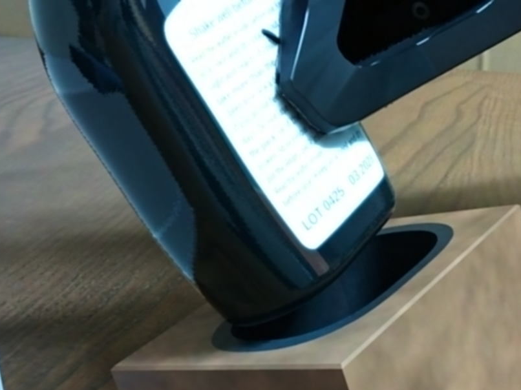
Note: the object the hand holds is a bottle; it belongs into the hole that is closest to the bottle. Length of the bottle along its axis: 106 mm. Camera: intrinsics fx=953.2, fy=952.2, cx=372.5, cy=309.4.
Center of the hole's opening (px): (338, 280)
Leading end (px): (320, 264)
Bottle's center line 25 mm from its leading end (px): (255, 164)
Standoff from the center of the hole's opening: 6.1 mm
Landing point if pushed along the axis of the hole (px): (329, 290)
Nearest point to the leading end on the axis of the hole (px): (330, 254)
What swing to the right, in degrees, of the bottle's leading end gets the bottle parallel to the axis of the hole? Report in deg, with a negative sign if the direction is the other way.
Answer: -15
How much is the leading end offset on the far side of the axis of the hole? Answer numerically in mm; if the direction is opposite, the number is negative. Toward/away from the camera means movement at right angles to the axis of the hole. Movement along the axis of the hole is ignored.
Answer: -4.9
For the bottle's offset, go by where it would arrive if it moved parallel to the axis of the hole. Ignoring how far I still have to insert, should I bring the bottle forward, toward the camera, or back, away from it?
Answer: I should bring it back.
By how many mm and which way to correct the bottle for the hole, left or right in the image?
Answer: 2.6 mm right
